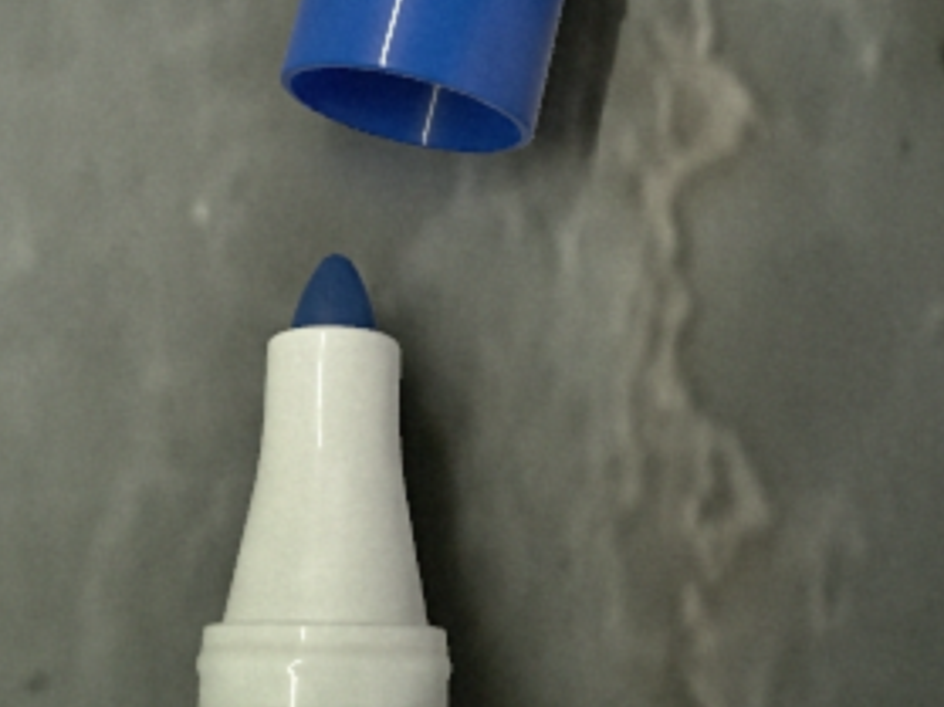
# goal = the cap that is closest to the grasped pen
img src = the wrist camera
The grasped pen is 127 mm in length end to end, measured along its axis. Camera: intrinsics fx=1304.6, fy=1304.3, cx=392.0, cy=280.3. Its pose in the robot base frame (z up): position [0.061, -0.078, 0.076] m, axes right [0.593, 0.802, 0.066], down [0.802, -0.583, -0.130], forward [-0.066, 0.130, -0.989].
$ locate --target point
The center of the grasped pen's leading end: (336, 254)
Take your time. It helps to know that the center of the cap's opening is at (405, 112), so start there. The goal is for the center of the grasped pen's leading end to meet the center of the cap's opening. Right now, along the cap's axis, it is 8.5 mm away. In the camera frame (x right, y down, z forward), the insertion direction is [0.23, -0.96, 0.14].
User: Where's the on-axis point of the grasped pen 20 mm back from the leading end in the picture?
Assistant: (325, 642)

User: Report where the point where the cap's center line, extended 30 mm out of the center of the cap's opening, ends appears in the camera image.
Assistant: (271, 667)

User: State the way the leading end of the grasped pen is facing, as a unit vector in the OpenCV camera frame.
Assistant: [0.02, -0.95, 0.30]

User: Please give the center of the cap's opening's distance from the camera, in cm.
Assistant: 7.1 cm

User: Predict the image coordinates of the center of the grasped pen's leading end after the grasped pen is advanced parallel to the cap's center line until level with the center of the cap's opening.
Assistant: (373, 105)

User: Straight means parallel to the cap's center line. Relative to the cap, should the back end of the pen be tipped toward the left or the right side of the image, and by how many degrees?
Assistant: Toward the left side, 12 degrees

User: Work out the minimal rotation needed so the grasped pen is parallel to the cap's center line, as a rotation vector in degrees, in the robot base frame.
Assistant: [8, 7, -12]

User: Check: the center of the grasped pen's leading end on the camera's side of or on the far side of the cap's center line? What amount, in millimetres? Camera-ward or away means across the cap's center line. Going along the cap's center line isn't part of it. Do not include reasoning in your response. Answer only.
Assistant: far side, 0.1 mm

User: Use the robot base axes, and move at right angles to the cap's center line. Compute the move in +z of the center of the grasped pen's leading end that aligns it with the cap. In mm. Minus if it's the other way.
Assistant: +0.1

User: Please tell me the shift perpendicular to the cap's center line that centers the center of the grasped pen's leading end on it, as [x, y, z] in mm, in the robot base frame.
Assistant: [1.4, 1.1, 0.1]

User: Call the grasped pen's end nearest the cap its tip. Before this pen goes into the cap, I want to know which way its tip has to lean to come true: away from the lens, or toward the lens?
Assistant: Toward the lens

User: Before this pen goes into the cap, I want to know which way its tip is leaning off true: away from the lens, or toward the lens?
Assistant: Away from the lens

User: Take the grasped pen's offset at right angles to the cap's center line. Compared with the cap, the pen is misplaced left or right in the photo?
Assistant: Left

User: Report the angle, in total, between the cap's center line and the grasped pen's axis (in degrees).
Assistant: 15°
